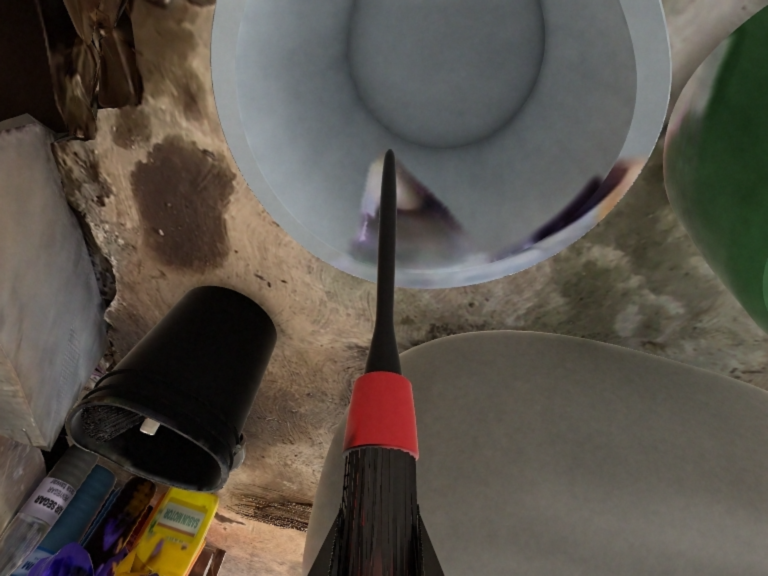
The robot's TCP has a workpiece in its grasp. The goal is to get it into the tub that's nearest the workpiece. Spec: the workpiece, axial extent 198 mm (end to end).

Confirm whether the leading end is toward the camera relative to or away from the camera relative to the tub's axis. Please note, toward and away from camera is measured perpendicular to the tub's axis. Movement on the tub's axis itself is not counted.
Away
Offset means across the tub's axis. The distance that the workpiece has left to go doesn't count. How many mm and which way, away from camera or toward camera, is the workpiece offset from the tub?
12.5 mm away from the camera.
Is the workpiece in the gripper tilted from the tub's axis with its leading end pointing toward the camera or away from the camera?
Toward
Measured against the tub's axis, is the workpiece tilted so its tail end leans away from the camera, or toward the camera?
Away
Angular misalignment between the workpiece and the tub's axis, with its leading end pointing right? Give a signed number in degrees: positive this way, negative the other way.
-13
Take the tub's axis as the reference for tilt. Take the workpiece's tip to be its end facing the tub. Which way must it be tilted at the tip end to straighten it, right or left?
right
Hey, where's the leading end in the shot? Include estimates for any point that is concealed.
(389,151)
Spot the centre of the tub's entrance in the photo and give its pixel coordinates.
(419,124)
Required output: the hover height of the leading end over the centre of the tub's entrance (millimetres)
16.8
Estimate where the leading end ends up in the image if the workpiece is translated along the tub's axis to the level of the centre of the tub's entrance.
(395,139)
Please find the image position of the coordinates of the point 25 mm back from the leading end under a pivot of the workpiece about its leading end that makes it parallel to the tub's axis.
(380,173)
